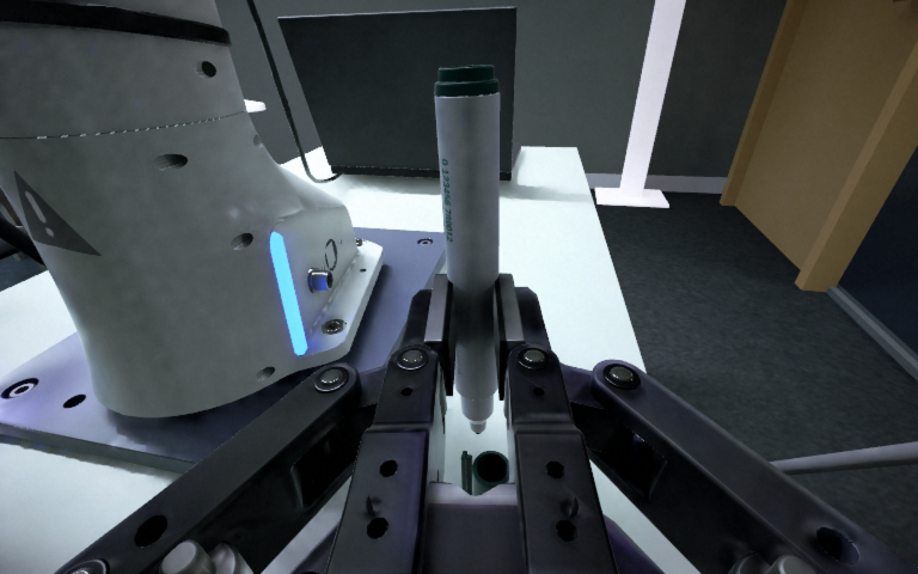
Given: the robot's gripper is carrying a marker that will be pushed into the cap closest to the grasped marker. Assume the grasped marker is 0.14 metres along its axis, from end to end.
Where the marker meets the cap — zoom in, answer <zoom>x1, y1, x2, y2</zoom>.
<zoom>380, 360, 530, 510</zoom>
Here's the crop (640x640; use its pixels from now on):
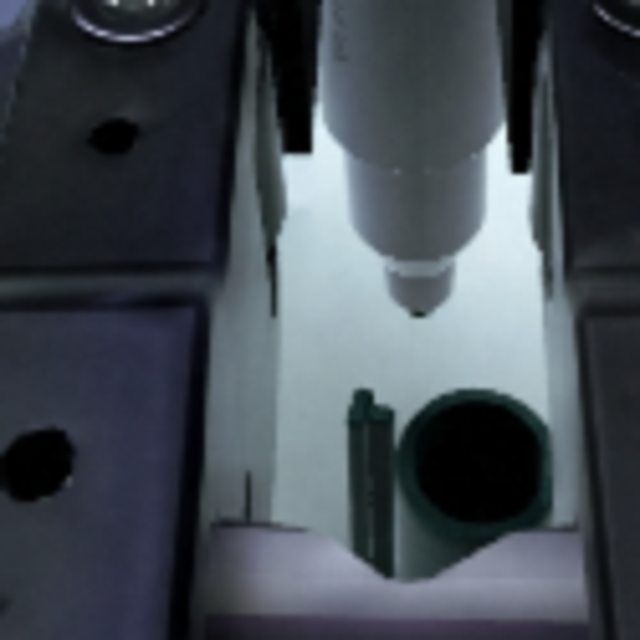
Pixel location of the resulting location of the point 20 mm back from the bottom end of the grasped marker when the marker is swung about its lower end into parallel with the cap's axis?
[418, 176]
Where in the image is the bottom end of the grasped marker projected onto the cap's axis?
[480, 362]
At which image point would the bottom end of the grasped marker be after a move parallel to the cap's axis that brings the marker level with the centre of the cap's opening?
[421, 407]
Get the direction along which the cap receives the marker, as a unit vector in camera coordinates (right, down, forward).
[0.03, 0.85, 0.53]
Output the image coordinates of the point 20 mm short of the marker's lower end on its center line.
[416, 174]
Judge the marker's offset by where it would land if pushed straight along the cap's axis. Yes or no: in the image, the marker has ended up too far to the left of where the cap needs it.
Yes
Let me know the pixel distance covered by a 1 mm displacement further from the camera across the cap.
8.9
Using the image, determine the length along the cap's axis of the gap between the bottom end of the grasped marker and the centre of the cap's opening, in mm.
16.5
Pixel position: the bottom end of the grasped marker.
[420, 309]
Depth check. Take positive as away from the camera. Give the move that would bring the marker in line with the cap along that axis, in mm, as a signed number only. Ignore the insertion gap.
-6.0
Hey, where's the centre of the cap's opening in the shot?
[478, 460]
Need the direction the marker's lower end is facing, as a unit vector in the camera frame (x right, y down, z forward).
[0.05, 0.85, 0.52]
